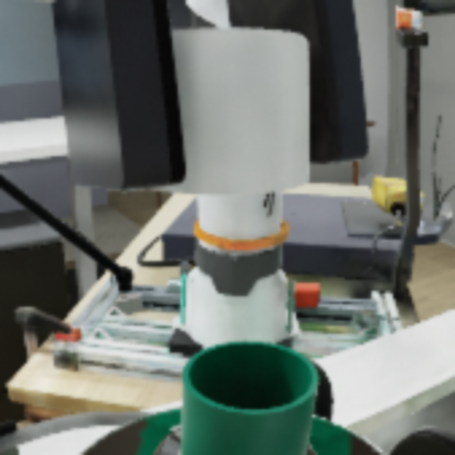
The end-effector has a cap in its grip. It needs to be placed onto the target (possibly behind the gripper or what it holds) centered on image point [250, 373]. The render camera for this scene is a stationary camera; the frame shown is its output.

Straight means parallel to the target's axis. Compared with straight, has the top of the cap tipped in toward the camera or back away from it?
It has tipped 3 degrees back away from the camera.
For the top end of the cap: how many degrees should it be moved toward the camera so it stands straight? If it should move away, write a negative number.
+3°
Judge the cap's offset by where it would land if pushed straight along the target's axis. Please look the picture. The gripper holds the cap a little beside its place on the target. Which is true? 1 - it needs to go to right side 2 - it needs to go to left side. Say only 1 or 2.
1
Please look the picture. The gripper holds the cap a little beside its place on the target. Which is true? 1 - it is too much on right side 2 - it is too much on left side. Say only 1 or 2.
2
